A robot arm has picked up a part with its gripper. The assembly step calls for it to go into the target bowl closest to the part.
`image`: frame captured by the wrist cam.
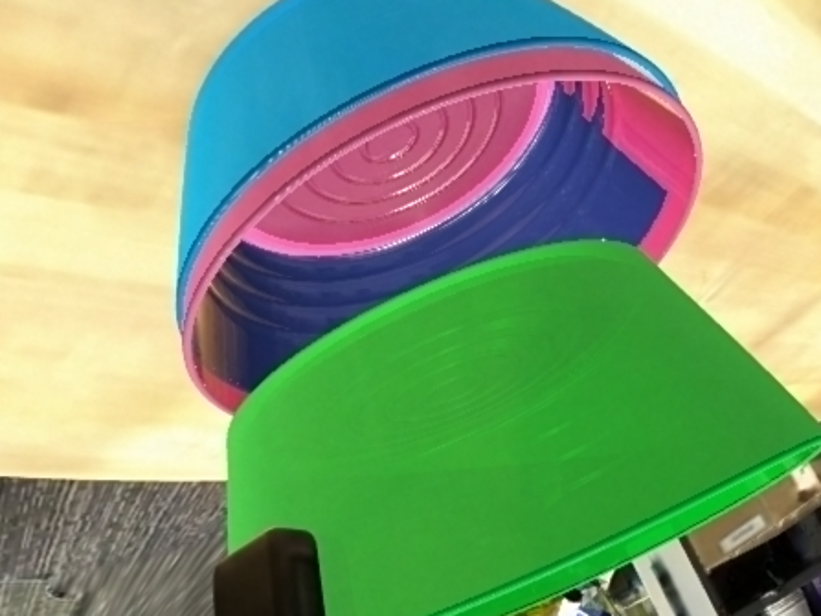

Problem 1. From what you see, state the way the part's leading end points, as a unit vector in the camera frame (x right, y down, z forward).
[-0.32, -0.76, 0.57]
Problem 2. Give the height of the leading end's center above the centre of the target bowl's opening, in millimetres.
14.5
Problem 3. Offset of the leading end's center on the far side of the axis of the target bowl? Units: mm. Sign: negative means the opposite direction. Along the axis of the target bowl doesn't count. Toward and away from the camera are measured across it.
0.4
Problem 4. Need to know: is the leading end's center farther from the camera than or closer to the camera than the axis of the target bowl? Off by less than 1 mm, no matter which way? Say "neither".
neither
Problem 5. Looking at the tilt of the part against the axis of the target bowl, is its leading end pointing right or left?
right
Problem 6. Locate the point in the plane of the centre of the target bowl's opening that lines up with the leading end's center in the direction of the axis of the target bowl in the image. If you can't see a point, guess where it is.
(422, 311)
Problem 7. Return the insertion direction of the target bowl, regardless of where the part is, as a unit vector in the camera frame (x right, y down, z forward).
[-0.31, -0.70, 0.65]
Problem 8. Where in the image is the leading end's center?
(448, 367)
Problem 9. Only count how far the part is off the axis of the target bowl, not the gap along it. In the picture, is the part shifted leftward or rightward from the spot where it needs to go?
It's shifted leftward.
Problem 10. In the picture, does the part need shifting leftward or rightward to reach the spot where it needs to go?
It needs shifting rightward.
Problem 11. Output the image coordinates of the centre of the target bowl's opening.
(462, 290)
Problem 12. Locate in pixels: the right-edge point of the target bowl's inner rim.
(698, 169)
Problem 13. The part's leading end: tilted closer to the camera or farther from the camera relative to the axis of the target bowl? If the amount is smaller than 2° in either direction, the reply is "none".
closer
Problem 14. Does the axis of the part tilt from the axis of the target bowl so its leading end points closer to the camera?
yes
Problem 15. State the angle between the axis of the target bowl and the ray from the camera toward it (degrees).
61.7
